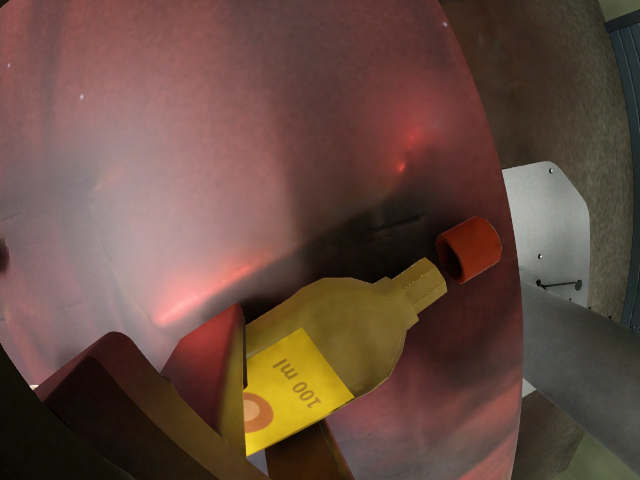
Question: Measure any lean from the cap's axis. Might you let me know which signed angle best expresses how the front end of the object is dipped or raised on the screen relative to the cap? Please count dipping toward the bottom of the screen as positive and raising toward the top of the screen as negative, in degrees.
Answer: -8°
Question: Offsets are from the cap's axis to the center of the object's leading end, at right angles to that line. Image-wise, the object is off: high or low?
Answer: Low
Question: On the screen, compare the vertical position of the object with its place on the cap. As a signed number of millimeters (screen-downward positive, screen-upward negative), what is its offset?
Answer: +2.0 mm
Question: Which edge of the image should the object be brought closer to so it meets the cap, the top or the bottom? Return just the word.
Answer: top
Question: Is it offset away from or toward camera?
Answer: Toward
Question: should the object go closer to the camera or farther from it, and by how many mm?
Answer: farther from the camera, 2.0 mm
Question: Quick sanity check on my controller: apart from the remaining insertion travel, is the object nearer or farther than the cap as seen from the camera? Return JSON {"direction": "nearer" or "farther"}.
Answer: {"direction": "nearer"}
